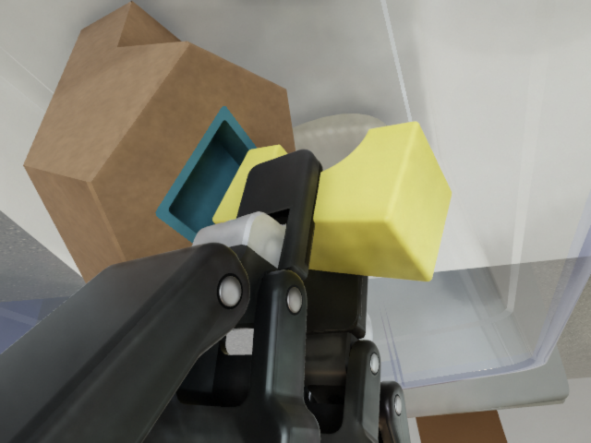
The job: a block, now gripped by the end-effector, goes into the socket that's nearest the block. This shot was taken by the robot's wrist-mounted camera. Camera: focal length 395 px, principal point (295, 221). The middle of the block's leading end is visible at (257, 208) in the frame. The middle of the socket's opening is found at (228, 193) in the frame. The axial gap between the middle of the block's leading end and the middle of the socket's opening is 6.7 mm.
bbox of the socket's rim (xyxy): [167, 118, 273, 260]
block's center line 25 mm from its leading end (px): (314, 207)
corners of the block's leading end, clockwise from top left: (248, 148), (295, 199), (265, 266), (209, 220)
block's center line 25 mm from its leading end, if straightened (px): (317, 222)
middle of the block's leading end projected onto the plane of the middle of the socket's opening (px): (243, 205)
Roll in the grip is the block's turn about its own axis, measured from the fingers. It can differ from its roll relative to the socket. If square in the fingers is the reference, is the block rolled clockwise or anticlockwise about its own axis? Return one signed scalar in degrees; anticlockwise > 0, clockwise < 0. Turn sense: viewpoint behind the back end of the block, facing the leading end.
-1
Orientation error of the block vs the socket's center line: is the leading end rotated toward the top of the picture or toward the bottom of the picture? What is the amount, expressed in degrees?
10° down
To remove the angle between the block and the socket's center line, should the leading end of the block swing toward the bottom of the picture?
no
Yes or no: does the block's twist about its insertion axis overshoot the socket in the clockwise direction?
Yes
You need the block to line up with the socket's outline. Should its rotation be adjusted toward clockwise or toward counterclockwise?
It should be adjusted toward counterclockwise.
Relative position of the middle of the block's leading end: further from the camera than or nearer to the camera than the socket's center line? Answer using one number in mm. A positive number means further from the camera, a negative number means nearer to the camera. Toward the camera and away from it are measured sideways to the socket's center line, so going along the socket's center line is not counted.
9
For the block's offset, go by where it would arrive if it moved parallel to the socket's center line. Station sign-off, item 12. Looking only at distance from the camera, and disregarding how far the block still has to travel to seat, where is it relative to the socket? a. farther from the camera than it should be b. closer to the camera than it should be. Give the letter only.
a
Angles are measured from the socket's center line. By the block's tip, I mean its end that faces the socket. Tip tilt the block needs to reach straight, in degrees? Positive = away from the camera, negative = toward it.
-7°
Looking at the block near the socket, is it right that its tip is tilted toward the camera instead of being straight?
No
